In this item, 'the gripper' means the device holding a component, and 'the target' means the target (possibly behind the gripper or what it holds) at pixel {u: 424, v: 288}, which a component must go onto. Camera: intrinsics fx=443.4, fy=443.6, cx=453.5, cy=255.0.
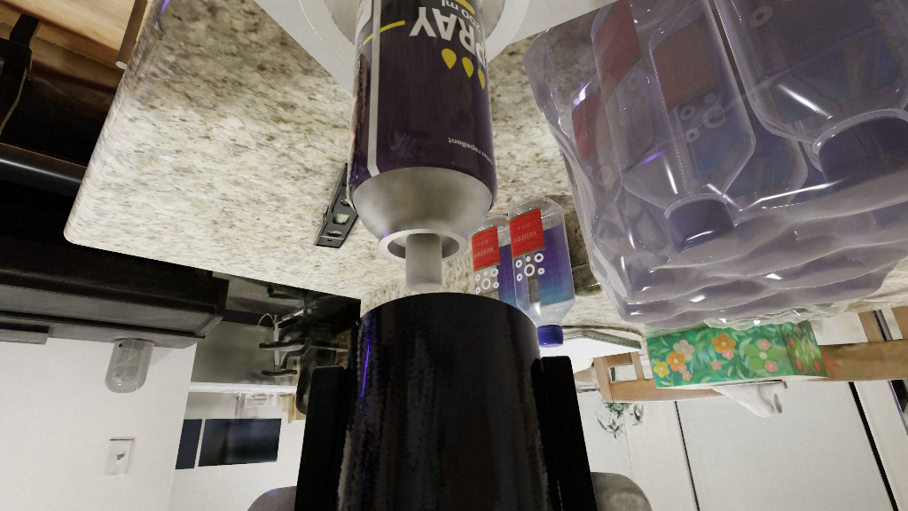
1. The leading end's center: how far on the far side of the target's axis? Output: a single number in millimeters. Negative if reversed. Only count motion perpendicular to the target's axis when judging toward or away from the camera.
-11.7
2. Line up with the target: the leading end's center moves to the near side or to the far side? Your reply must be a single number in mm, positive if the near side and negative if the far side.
-11.7
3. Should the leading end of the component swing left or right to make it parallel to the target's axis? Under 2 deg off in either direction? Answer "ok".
ok
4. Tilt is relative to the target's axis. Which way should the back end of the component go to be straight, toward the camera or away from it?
Away from the camera, by 18°.
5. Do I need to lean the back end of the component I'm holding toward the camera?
No.
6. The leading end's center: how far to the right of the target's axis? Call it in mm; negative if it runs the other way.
5.7
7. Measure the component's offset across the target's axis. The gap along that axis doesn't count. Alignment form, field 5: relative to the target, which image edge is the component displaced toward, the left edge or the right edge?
Right edge
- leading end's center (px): (444, 344)
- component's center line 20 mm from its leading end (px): (444, 415)
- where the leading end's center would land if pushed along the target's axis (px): (442, 276)
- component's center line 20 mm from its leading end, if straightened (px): (446, 420)
